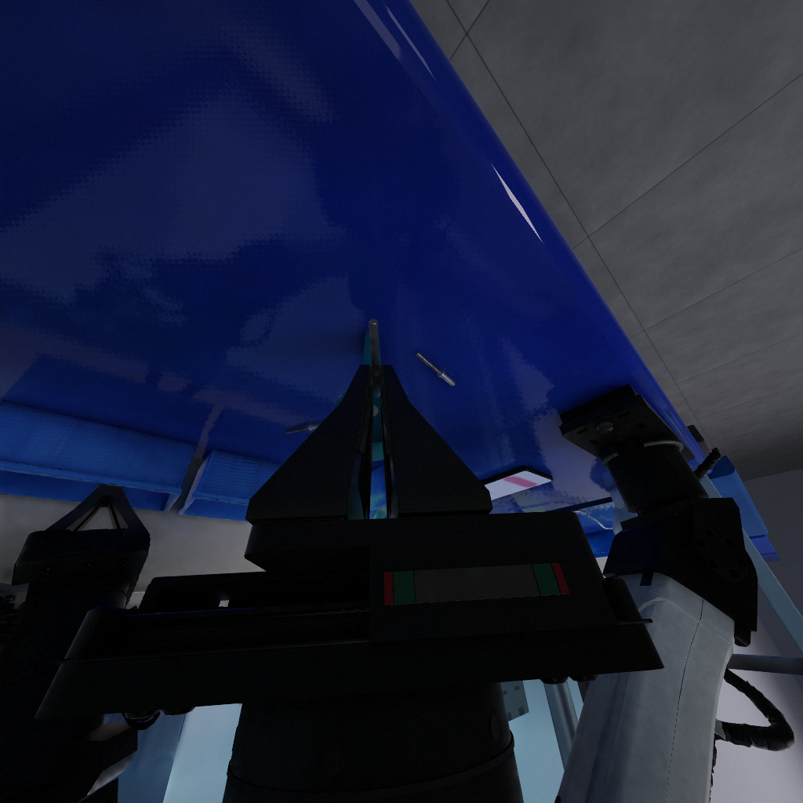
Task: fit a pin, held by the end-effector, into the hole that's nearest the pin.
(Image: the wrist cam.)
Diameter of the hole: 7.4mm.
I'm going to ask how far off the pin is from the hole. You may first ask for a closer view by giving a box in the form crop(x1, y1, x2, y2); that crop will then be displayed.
crop(350, 340, 460, 450)
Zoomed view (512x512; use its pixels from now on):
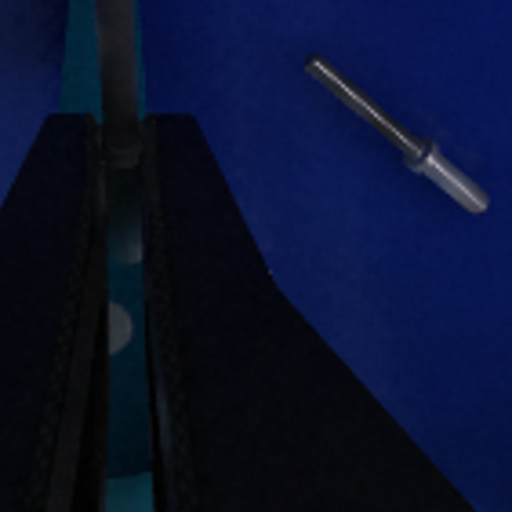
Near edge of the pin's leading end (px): (129, 271)
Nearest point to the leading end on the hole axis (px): (94, 248)

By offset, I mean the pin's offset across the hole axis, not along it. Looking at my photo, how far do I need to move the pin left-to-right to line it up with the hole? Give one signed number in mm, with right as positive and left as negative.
-4 mm
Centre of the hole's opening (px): (99, 328)
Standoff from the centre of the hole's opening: 15 mm
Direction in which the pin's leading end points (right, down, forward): [-0.04, 0.51, 0.86]

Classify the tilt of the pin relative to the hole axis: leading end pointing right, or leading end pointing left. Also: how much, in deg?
Right, 1°

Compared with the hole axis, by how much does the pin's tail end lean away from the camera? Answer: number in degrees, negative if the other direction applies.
-4

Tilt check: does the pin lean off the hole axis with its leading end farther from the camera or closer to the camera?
Farther
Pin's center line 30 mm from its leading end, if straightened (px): (123, 49)
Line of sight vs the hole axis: 33°
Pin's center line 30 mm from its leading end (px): (117, 67)
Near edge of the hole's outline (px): (100, 355)
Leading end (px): (128, 254)
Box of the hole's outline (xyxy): [67, 301, 131, 355]
